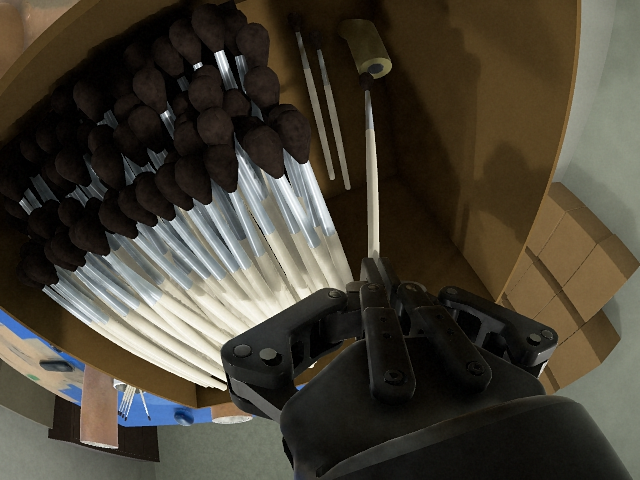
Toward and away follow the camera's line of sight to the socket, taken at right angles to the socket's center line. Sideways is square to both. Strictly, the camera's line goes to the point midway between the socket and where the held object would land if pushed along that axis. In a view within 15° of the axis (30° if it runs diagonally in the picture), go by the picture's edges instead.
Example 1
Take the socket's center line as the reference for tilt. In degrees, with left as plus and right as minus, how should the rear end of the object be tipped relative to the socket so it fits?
-10°
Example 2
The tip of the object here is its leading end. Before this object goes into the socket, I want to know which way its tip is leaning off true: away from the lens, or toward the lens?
Away from the lens
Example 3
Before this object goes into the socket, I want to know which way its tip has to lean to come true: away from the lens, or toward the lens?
Toward the lens
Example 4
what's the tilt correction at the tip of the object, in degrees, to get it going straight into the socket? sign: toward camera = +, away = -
+10°
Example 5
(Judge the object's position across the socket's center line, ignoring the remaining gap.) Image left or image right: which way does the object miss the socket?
Image left
